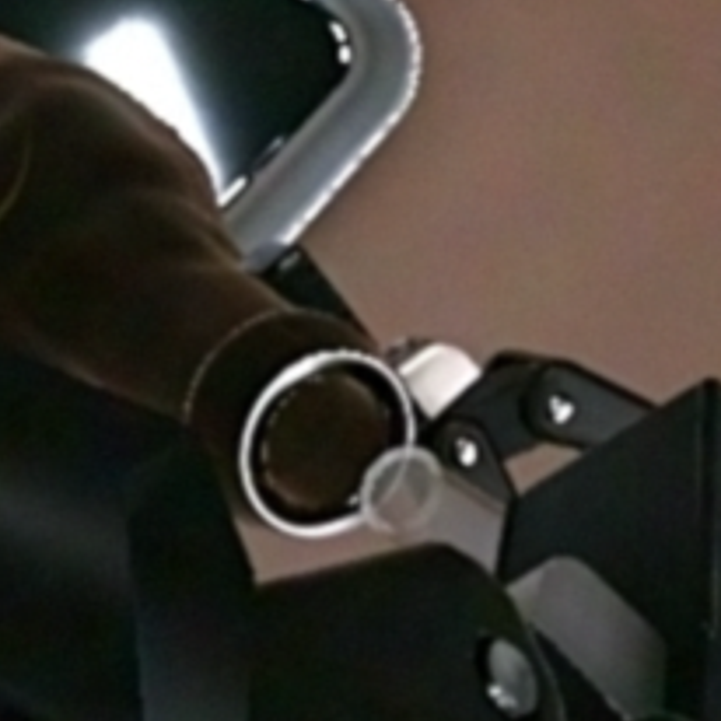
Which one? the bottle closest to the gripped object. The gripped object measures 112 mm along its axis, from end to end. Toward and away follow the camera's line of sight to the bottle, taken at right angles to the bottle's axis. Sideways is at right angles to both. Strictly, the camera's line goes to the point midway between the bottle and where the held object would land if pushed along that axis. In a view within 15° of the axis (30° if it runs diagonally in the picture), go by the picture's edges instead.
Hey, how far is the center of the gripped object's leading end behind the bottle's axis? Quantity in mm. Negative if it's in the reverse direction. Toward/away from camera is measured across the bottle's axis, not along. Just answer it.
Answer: 0.3
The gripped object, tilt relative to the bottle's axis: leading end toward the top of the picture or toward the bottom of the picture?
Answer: up
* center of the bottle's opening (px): (328, 444)
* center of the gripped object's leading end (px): (399, 488)
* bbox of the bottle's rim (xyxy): [264, 377, 389, 511]
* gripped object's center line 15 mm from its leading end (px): (447, 532)
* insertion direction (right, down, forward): [-0.50, -0.06, 0.87]
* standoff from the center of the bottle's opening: 22.3 mm
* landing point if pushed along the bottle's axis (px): (332, 441)
